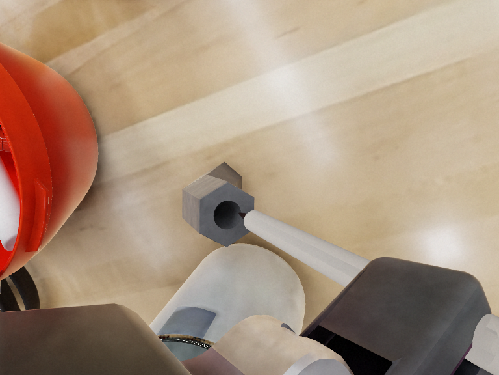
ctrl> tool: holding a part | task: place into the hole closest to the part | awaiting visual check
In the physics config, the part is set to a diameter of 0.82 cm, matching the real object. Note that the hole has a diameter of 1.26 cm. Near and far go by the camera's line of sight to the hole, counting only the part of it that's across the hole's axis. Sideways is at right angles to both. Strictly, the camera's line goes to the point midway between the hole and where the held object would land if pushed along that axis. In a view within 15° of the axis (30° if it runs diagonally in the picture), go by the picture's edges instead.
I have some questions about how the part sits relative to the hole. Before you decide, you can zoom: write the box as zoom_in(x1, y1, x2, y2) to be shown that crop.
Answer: zoom_in(190, 160, 290, 260)
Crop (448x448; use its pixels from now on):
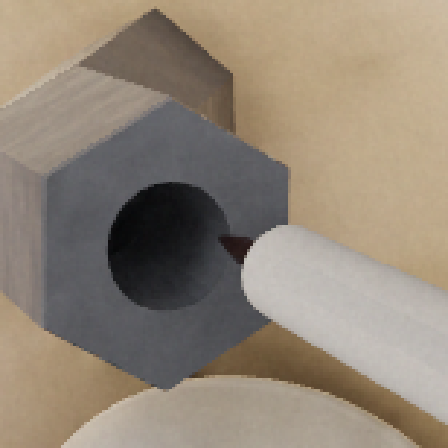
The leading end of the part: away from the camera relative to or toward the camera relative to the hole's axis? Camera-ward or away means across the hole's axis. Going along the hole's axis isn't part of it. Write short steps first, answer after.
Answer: Leading end at [222, 239], hole at [169, 246]
Gap along the axis ≈ 5.5 mm
Pushed straight in, it lands at [203, 229]
Its miss has a component of 20.9 px away from the camera
Scale that way ≈ 9.66 px/mm
Offset = 20.9 / 9.66 = 2.2 mm
So: Away
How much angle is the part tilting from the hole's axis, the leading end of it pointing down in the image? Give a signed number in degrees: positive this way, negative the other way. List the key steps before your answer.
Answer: Leading end at [222, 239]
30 mm back along its center line: [355, 307]
If it were straight, that would be at [354, 308]
The difference has a component of 0.9 px up in the image
At about 12.94 px/mm, that's 0.9 / 12.94 = 0.1 mm
Its rear end leans asin(0.1 / 30) = 0° that way
So: 0
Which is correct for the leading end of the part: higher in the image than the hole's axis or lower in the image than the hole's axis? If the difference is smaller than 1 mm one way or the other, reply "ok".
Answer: Higher
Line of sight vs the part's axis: 23°
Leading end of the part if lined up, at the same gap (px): [188, 257]
